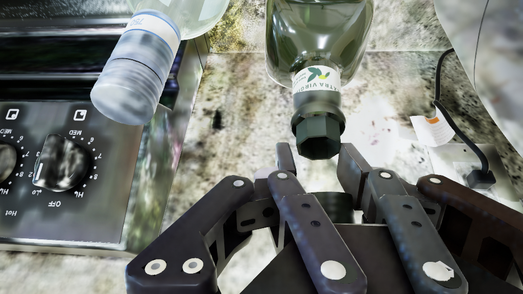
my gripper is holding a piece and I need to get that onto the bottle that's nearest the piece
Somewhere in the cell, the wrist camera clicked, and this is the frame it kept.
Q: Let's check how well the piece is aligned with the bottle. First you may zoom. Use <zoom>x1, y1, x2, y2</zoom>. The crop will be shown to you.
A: <zoom>260, 100, 380, 220</zoom>
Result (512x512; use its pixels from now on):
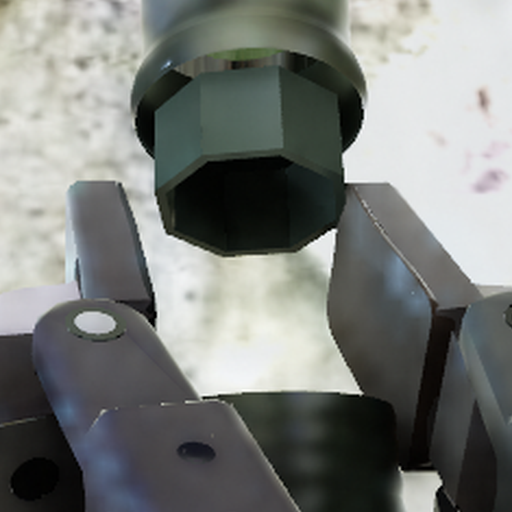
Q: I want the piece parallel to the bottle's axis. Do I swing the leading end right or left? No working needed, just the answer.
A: right
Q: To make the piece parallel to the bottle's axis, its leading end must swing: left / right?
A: right
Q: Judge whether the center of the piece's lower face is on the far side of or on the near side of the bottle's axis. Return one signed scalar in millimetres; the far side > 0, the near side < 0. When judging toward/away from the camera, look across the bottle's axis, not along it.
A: 0
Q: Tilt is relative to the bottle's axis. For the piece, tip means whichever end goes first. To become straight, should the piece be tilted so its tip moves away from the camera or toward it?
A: It should be tilted so its tip moves away from the camera.
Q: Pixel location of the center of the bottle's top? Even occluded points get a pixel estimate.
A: (251, 206)
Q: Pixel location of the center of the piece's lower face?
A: (258, 416)
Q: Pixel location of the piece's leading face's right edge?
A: (395, 410)
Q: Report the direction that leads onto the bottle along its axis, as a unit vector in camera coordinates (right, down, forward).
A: [0.07, -0.82, 0.57]
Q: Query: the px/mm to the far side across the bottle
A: 4.3
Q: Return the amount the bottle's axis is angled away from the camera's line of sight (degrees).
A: 56
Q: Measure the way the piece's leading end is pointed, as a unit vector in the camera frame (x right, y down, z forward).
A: [-0.01, -0.94, 0.34]
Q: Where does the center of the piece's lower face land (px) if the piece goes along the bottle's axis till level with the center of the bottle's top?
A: (249, 207)
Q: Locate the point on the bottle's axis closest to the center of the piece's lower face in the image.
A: (259, 415)
